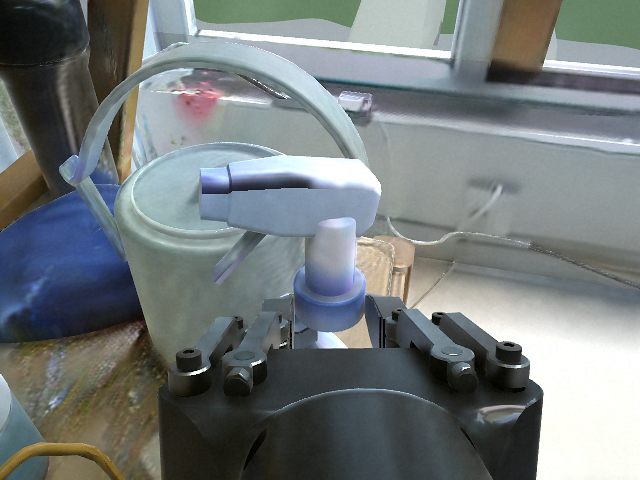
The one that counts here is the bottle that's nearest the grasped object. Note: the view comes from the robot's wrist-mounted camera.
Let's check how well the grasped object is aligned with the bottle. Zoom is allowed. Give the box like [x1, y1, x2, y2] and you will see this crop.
[190, 110, 450, 370]
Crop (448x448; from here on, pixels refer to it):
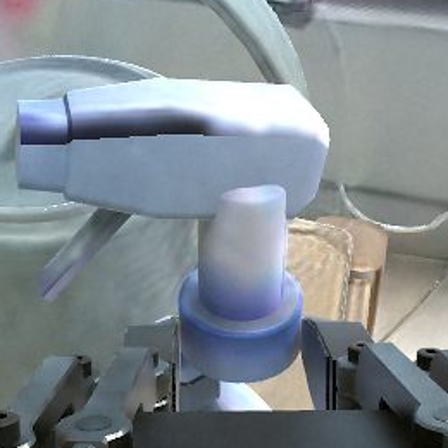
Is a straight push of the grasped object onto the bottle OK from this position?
No. Tilt the grasped object's tail end 5.1° towards the camera, pivoting on its lower end. Move the grasped object 16.9 mm left and 5.4 mm away from the camera. Then guide it straight on.
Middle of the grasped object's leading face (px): (239, 339)
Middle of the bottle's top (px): (177, 350)
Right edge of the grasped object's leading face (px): (300, 339)
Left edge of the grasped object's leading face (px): (179, 340)
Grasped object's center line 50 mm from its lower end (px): (243, 179)
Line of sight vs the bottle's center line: 41.8°
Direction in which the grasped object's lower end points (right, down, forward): [-0.01, 0.82, 0.57]
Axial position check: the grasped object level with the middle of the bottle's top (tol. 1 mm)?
No
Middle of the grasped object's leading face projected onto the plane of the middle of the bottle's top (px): (239, 364)
